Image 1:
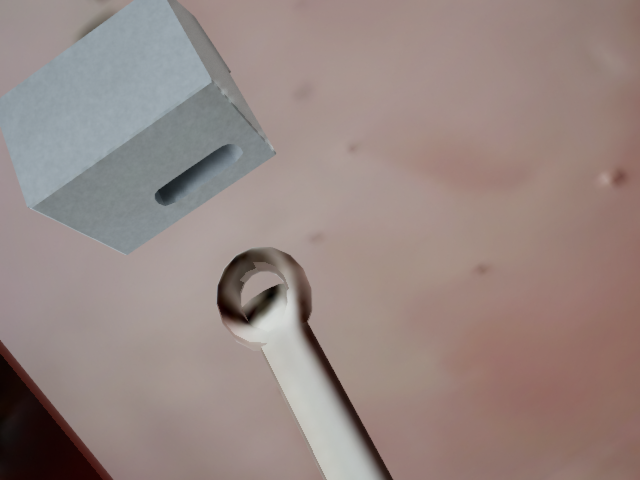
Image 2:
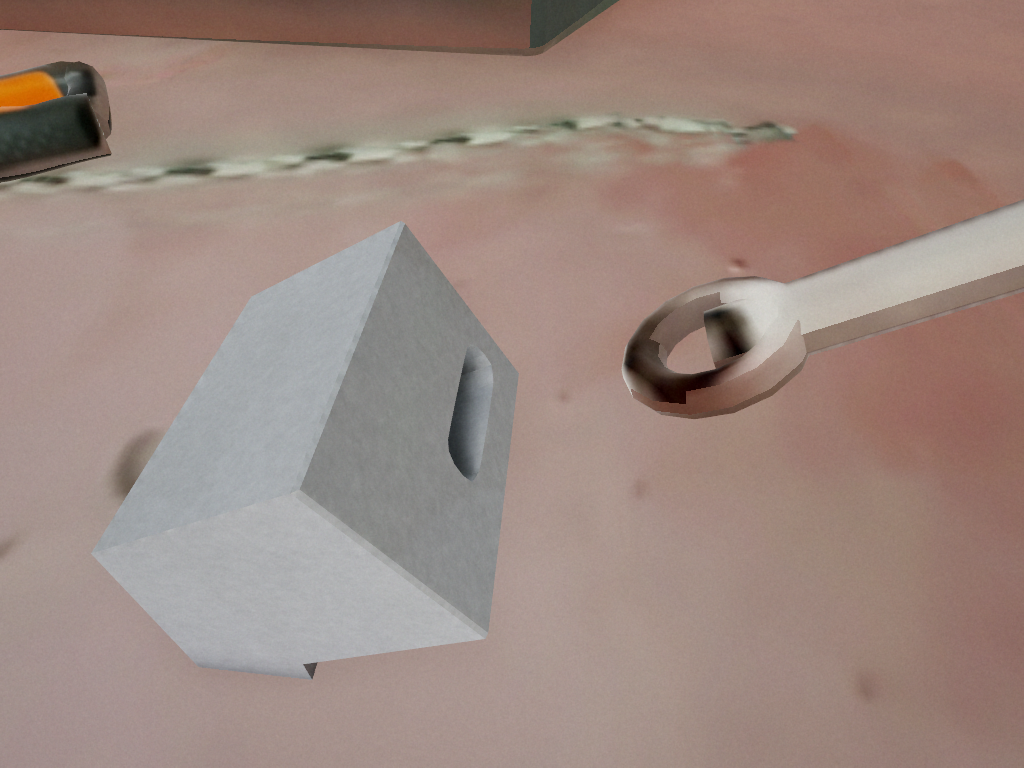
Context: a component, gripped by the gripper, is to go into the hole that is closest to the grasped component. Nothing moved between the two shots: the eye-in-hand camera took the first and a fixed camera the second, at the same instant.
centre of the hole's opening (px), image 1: x=198, y=175
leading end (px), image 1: x=239, y=253
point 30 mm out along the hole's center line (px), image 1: x=239, y=256
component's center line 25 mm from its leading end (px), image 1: x=278, y=329
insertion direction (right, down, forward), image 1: [-0.45, -0.78, 0.43]
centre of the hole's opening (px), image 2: x=473, y=407
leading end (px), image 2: x=621, y=373
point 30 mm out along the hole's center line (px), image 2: x=628, y=356
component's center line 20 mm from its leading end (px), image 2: x=745, y=334
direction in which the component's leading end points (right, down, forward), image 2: [-0.87, 0.29, 0.40]
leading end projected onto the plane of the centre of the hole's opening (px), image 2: x=480, y=418
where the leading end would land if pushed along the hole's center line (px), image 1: x=202, y=179
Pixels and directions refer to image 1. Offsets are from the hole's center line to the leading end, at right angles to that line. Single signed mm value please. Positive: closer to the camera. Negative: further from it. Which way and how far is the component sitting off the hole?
-3
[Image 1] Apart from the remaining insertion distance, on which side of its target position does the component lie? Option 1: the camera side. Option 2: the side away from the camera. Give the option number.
2
